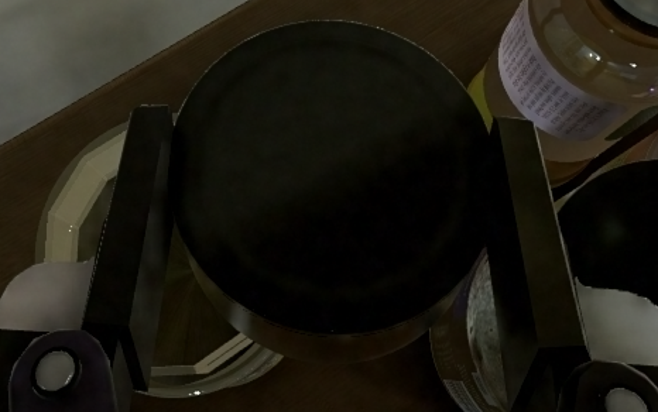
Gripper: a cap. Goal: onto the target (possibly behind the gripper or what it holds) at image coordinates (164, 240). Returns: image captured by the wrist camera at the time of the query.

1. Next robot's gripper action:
Tilt the cap's back end 10° down in the image, pivoting on its leading end. Shift the cap 31.6 mm left and 5.1 mm down in the image. Then push it straight on.
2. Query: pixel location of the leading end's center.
(326, 204)
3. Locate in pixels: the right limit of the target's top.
(288, 239)
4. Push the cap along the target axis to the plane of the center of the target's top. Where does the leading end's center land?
(325, 211)
